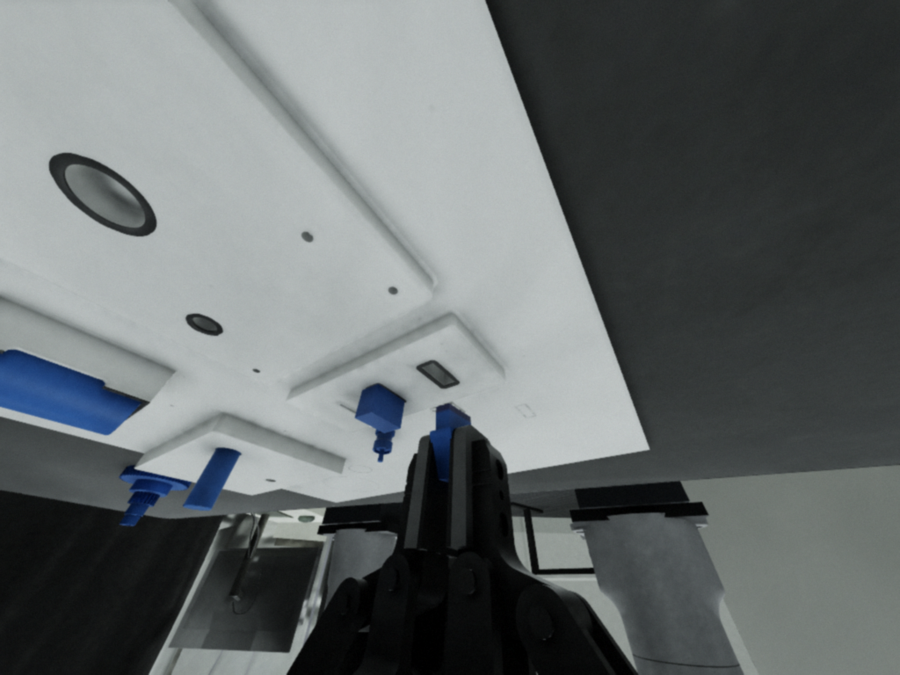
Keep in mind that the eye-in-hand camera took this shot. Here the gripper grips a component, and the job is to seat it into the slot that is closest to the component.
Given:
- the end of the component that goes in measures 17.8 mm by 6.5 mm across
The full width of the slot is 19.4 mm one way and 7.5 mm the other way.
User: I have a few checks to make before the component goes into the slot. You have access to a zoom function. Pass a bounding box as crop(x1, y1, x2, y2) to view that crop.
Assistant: crop(410, 330, 530, 450)
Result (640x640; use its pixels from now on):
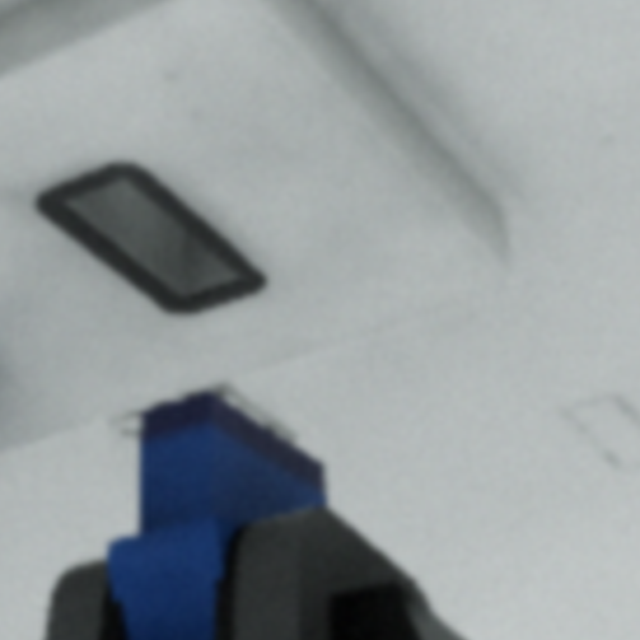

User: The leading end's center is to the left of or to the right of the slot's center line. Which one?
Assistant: right

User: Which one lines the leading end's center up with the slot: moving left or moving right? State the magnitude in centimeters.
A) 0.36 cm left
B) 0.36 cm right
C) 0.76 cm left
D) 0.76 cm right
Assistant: C

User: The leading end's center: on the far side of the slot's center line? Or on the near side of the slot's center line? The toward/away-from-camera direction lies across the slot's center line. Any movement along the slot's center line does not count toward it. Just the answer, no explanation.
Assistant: near side

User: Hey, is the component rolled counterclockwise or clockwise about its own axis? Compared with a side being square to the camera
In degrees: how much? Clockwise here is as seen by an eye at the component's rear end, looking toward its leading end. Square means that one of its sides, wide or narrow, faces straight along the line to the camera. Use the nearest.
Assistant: counterclockwise, 32 degrees

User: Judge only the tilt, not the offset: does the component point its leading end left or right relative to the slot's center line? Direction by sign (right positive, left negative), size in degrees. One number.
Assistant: -2

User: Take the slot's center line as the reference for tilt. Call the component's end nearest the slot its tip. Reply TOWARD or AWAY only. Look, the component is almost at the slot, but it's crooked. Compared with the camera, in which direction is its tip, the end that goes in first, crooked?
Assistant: TOWARD
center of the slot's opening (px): (154, 244)
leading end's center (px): (236, 439)
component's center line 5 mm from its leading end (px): (237, 500)
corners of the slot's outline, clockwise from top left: (57, 204), (125, 177), (245, 281), (181, 304)
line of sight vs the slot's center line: 55 degrees
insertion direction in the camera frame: [0.02, -0.74, 0.67]
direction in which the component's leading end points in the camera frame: [-0.01, -0.79, 0.61]
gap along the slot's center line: 2.14 cm
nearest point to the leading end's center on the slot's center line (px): (142, 459)
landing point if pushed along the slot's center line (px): (238, 220)
